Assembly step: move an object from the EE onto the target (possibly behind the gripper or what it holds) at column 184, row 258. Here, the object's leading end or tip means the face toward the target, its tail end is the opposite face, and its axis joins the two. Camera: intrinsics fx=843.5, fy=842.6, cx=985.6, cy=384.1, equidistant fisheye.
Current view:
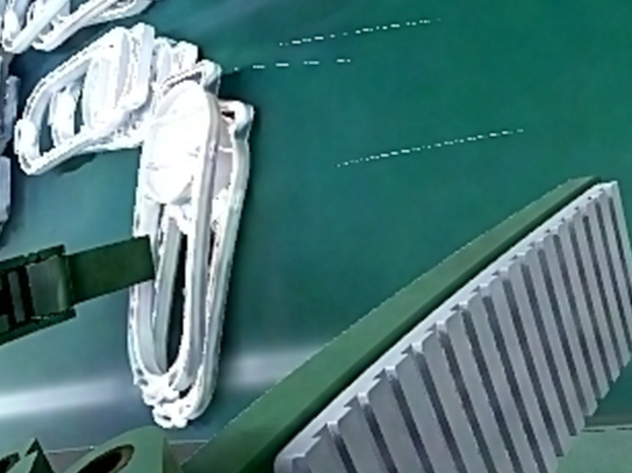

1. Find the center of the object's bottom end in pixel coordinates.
[180, 235]
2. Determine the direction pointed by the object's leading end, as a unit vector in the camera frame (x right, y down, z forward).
[-0.02, 0.01, 1.00]
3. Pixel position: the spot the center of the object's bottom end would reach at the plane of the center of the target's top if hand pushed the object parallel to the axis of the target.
[187, 236]
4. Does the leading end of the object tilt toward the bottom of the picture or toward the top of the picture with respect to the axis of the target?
down
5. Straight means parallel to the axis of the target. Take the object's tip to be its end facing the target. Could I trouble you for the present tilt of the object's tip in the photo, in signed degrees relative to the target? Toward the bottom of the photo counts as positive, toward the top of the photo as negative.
+4°
